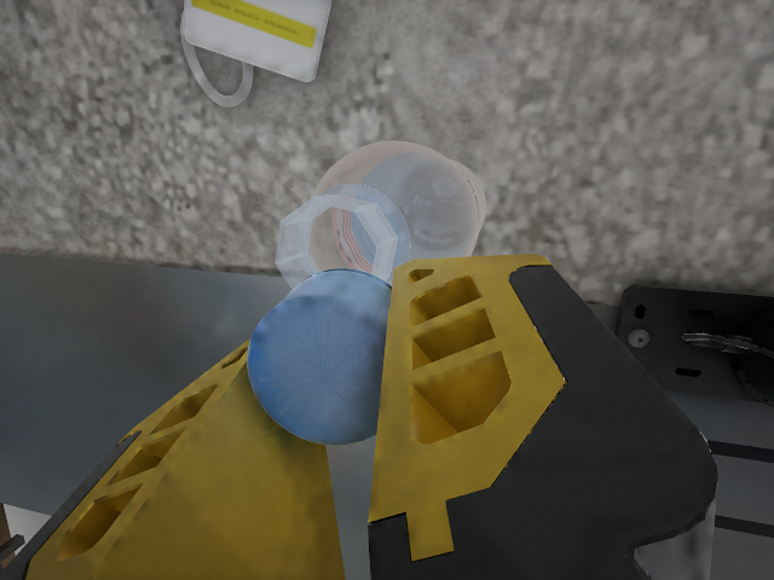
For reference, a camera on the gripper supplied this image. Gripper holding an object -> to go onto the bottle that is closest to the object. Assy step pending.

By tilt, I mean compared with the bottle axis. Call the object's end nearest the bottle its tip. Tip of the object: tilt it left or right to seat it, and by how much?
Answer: Right by 4°
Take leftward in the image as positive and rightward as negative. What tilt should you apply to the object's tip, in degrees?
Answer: -4°
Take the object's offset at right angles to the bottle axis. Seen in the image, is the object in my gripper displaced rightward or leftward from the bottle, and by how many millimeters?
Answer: Rightward, 6.1 mm
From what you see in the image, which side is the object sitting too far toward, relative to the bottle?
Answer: The right
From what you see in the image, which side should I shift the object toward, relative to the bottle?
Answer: The left
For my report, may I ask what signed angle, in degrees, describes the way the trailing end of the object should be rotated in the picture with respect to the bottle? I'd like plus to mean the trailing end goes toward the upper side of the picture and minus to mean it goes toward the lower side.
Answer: +3°
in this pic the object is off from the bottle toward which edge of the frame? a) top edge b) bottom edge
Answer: b
